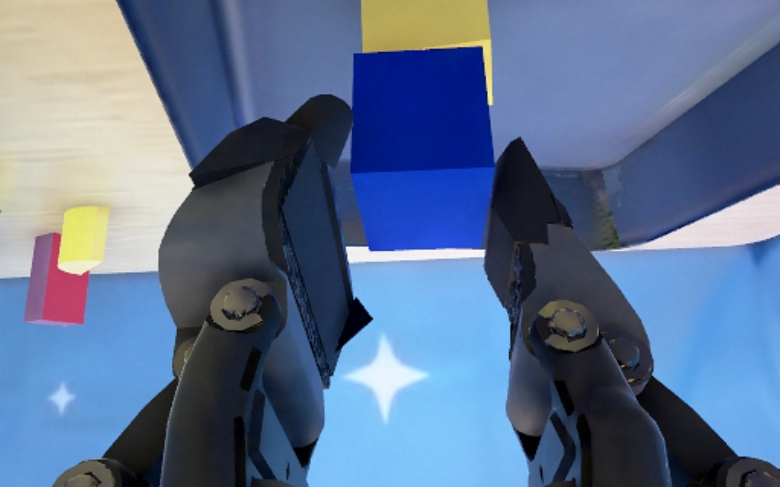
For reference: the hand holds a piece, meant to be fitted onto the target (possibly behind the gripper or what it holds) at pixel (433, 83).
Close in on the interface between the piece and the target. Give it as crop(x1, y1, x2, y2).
crop(300, 0, 600, 300)
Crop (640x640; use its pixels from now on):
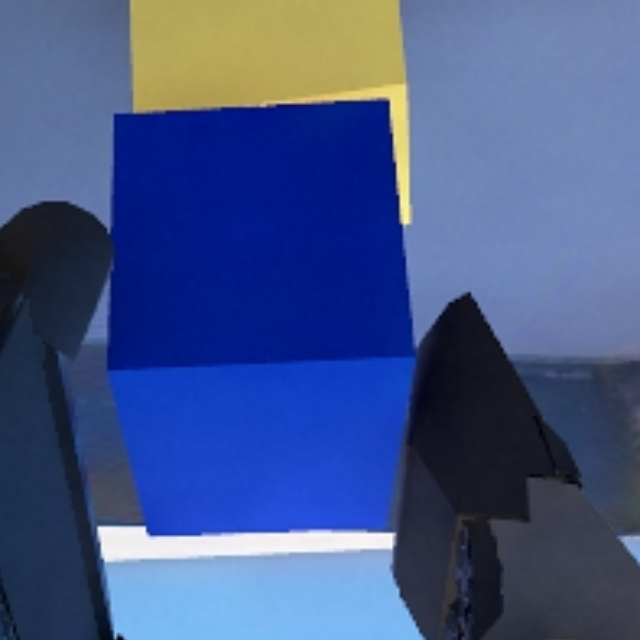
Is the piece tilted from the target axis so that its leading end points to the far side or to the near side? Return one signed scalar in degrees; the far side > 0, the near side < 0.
10
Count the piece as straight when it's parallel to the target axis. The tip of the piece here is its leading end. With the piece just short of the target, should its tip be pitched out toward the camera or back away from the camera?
Out toward the camera
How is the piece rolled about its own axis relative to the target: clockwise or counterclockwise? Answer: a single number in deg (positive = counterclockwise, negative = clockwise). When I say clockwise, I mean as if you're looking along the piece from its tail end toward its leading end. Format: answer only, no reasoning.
-7
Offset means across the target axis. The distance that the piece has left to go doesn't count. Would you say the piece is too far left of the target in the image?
Yes
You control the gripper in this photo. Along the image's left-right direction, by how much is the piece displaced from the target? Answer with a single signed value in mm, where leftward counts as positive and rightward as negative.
+3.5 mm
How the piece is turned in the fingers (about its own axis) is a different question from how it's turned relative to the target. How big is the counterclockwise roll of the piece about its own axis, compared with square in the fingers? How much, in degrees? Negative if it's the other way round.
0
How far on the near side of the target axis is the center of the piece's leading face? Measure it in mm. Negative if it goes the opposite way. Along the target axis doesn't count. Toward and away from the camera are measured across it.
-1.9
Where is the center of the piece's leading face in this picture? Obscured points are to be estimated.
(254, 223)
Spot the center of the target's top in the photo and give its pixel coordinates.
(283, 178)
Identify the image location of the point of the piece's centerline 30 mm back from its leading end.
(263, 459)
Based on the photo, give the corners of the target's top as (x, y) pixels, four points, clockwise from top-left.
(132, 120), (409, 83), (411, 226), (184, 252)
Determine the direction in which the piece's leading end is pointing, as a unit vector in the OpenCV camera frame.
[-0.01, -0.90, 0.43]
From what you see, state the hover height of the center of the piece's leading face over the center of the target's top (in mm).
4.2 mm
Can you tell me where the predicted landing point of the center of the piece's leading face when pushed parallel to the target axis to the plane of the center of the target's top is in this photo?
(253, 189)
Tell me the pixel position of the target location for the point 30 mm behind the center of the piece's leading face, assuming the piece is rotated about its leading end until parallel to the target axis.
(266, 479)
